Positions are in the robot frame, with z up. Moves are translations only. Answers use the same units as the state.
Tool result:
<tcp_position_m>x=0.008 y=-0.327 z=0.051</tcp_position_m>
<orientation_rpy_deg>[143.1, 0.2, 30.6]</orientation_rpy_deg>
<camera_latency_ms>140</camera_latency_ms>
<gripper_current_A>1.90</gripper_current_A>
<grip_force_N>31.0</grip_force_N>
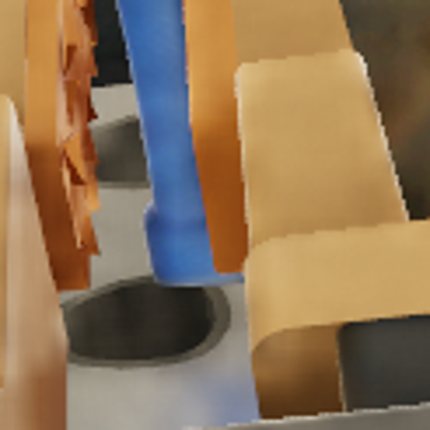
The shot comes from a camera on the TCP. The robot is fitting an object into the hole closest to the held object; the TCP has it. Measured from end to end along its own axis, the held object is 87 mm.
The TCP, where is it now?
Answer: x=0.008 y=-0.327 z=0.051
